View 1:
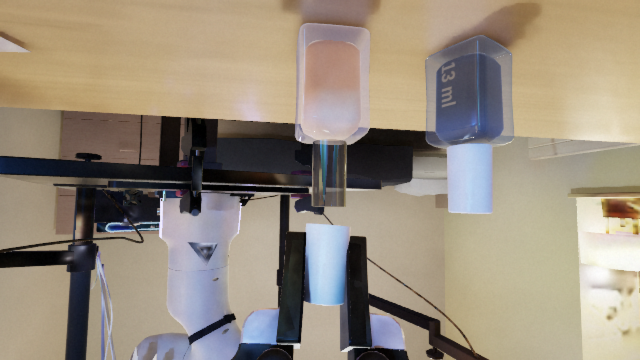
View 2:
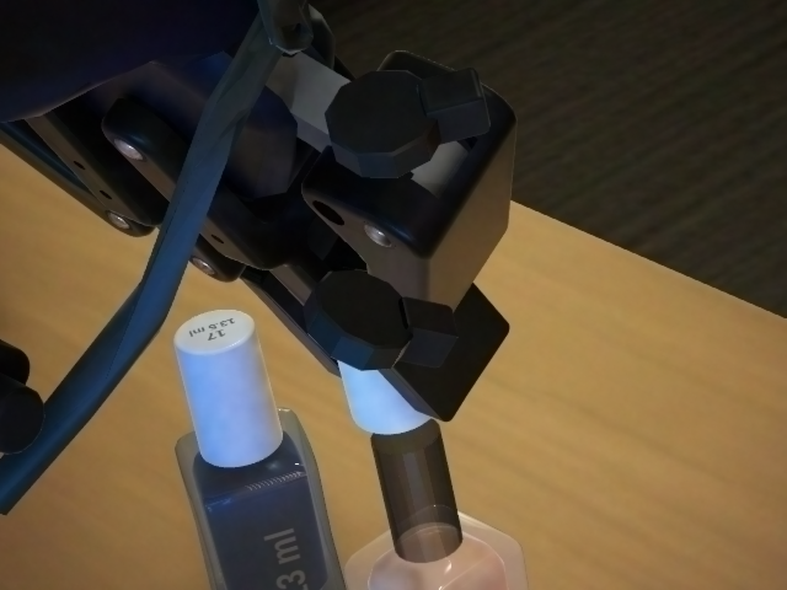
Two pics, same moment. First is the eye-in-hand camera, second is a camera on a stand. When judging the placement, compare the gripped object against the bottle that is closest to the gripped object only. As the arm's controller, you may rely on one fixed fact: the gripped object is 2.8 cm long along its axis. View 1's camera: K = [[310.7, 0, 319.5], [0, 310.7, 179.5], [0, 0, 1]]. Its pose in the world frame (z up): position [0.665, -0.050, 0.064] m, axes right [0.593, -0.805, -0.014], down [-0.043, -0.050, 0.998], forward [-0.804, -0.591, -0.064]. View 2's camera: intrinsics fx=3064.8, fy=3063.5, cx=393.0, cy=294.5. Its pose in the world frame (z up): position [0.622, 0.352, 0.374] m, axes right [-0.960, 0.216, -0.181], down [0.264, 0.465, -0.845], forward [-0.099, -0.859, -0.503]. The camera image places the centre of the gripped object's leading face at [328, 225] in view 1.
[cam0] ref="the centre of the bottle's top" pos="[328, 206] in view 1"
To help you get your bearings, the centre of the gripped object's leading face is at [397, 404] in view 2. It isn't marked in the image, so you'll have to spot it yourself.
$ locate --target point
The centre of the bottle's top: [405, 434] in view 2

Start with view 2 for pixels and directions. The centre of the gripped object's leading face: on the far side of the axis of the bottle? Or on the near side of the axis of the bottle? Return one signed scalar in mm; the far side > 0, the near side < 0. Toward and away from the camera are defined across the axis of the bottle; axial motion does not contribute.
-0.4

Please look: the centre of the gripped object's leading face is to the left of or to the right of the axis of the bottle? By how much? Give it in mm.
left, 0.3 mm

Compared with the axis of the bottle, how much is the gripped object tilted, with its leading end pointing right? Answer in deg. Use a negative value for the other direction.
1.9

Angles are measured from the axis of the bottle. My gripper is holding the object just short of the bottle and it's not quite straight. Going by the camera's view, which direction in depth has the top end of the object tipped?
Toward the camera

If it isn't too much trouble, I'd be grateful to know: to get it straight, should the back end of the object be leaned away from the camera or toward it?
Away
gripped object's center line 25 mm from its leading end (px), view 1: [323, 293]
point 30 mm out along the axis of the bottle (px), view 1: [328, 286]
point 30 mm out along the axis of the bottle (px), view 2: [375, 297]
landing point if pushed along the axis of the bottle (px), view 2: [403, 435]
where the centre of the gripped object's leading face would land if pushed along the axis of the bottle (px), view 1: [328, 206]

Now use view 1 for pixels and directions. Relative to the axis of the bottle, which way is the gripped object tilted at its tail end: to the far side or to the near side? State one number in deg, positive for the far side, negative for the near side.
-6.1

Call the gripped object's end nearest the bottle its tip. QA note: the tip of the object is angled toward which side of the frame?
Right

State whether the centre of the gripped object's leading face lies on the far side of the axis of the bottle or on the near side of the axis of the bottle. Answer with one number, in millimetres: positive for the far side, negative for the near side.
-0.5

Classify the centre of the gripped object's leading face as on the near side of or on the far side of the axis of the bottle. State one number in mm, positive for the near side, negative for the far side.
0.5
